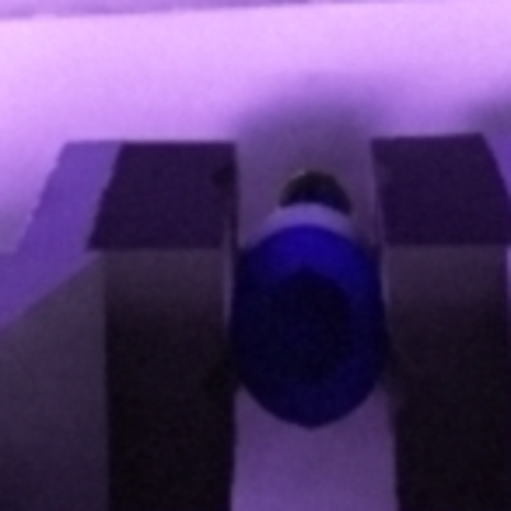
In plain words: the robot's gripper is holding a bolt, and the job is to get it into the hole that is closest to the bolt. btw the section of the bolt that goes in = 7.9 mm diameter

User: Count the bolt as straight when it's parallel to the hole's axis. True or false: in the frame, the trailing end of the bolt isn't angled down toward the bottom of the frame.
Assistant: False

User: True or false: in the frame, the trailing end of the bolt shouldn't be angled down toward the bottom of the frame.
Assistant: True

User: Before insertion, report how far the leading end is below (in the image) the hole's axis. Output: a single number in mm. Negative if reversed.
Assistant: 0
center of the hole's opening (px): (313, 220)
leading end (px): (313, 230)
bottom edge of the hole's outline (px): (314, 271)
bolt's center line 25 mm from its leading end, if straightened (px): (309, 271)
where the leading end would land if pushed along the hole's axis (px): (314, 223)
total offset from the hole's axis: 0 mm
